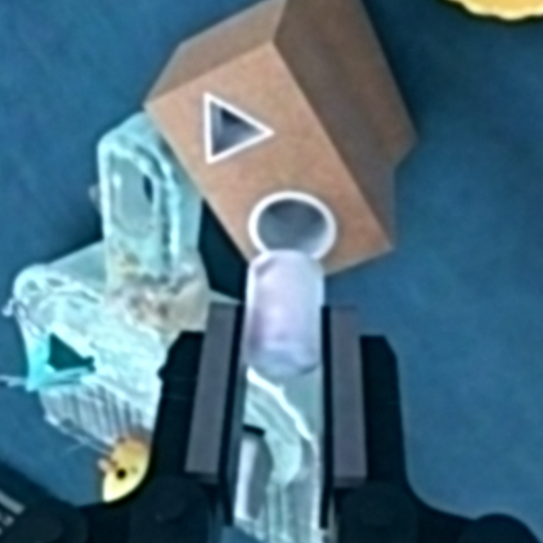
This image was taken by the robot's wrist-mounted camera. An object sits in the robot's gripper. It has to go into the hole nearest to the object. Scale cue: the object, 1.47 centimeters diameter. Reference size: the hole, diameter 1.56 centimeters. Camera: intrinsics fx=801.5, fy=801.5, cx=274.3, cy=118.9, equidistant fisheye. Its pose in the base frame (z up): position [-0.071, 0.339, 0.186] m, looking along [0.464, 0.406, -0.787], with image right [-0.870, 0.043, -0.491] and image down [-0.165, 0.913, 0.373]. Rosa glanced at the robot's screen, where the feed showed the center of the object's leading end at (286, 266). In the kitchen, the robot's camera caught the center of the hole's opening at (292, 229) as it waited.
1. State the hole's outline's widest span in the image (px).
73 px
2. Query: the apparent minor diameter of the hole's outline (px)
60 px
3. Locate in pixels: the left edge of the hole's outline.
(256, 222)
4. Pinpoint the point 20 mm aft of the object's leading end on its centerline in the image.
(282, 358)
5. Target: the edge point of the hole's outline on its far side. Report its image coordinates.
(287, 258)
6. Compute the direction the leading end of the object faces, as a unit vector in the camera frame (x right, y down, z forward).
[0.04, -0.75, 0.66]
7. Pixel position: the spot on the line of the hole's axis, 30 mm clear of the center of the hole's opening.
(276, 320)
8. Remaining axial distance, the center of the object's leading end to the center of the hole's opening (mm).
13.5 mm
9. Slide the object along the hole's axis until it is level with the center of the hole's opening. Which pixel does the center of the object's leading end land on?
(293, 229)
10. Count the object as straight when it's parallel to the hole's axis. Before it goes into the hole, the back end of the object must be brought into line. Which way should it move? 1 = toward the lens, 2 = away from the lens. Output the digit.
1
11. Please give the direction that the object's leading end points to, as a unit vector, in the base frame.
[0.39, -0.42, -0.82]
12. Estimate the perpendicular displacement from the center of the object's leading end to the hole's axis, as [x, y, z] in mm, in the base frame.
[0.1, 0.1, 0.1]
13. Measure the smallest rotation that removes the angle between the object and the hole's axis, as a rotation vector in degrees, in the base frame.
[21, 3, 9]
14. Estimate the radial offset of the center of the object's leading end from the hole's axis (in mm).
0.2 mm
